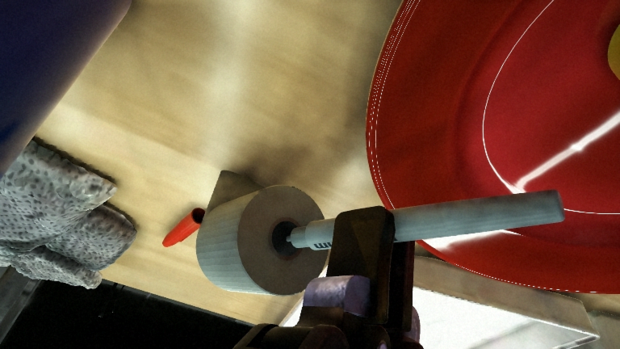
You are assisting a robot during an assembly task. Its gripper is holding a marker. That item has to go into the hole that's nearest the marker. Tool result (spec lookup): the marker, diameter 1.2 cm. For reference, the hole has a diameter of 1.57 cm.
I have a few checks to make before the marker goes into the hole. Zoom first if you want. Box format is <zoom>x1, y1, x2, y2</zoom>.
<zoom>250, 190, 370, 310</zoom>
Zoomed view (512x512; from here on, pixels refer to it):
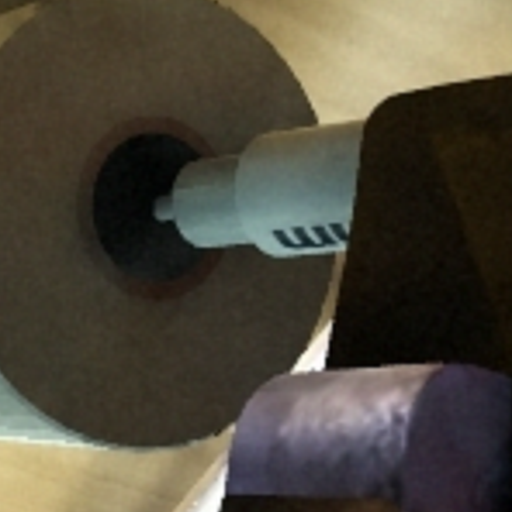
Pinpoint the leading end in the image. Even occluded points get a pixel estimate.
(155, 209)
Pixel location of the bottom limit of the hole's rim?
(166, 282)
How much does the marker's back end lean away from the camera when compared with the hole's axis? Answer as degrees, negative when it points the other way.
13
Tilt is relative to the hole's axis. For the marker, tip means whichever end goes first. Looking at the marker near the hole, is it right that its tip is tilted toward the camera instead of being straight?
Yes
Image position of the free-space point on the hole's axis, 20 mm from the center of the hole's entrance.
(270, 191)
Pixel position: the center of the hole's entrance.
(157, 206)
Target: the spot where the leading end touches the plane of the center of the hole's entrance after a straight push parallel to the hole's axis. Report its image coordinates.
(149, 210)
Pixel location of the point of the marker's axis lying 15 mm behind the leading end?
(263, 196)
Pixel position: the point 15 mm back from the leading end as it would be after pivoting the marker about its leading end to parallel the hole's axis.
(238, 198)
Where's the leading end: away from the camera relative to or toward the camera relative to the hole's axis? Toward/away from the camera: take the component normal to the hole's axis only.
toward
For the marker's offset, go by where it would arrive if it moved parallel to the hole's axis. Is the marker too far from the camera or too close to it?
Too close to the camera, by 1.0 mm.
